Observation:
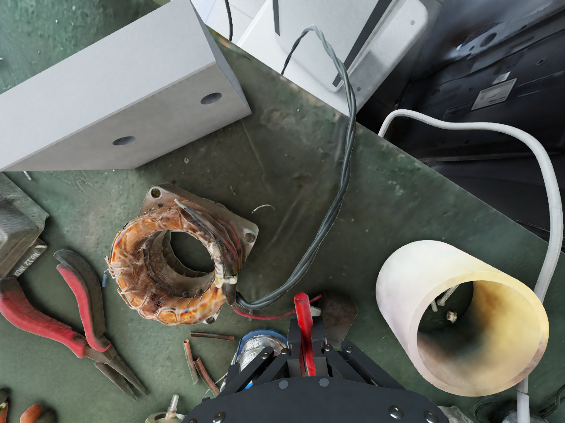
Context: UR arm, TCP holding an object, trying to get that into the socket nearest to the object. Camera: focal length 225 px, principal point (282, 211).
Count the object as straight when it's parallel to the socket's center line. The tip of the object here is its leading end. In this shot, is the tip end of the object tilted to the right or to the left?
It's tilted to the right.
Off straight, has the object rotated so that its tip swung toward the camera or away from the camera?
Toward the camera
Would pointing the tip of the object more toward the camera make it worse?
Yes
